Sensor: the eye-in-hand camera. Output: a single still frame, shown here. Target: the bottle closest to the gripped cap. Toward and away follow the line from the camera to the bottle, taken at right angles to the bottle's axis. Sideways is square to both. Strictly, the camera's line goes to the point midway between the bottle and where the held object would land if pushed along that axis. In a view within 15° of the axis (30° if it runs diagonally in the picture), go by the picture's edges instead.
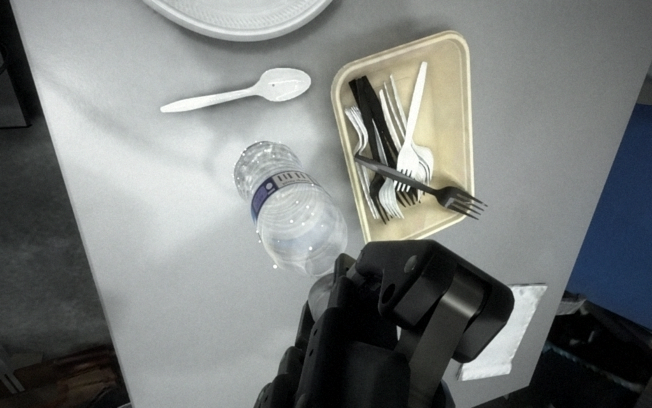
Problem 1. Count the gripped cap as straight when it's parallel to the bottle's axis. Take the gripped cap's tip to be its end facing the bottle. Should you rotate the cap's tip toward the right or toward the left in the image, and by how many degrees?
Toward the left, 6°
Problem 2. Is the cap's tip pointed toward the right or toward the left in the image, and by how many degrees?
Toward the right, 6°
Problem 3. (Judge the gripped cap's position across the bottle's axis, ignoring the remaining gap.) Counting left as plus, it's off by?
4.3 mm
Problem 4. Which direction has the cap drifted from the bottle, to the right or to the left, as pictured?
It has drifted to the left.
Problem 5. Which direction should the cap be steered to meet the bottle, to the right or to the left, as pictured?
It should be steered to the right.
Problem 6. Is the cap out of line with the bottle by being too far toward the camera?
Yes
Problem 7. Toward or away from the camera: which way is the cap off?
Toward the camera
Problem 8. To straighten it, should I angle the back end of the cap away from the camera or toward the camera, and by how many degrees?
Away from the camera, 3 degrees
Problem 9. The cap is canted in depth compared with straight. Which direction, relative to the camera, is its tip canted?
Away from the camera
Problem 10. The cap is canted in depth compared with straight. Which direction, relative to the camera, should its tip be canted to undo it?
Toward the camera
